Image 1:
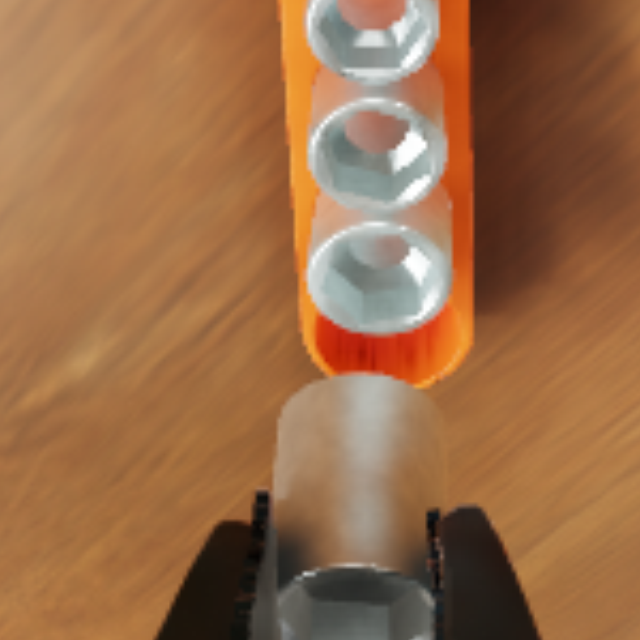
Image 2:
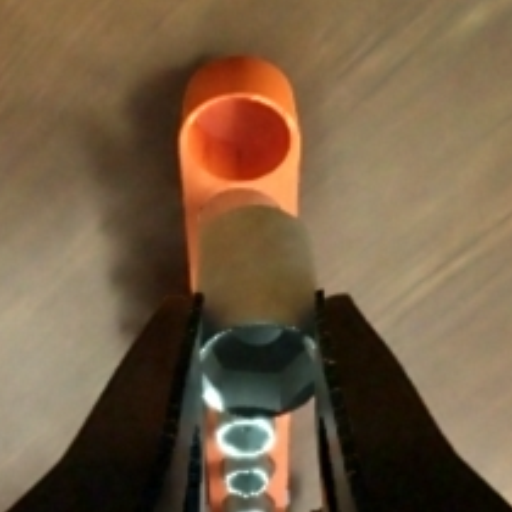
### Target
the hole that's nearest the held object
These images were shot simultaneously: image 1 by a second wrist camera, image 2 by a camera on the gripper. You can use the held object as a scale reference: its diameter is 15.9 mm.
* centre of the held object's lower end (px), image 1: (361, 425)
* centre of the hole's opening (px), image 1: (388, 335)
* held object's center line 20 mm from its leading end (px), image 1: (355, 615)
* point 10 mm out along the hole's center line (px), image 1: (386, 401)
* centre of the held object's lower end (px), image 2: (255, 249)
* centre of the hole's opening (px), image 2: (239, 141)
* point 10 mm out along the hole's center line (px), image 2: (239, 184)
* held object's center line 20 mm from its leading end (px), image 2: (260, 368)
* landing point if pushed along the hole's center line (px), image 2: (253, 165)
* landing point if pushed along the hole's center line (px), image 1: (366, 302)
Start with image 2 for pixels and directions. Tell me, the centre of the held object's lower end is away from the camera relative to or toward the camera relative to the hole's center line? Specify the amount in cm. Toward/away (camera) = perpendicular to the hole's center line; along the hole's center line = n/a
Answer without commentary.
away, 0.48 cm
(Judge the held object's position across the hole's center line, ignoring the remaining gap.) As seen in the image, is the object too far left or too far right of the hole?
Too far right
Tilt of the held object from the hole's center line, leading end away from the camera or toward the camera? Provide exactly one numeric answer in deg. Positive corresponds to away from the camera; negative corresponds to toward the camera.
5
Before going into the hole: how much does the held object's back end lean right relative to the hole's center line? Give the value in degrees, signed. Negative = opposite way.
0
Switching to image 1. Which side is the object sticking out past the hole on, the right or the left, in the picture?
left
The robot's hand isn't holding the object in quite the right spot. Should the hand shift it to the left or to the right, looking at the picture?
It should shift it to the right.
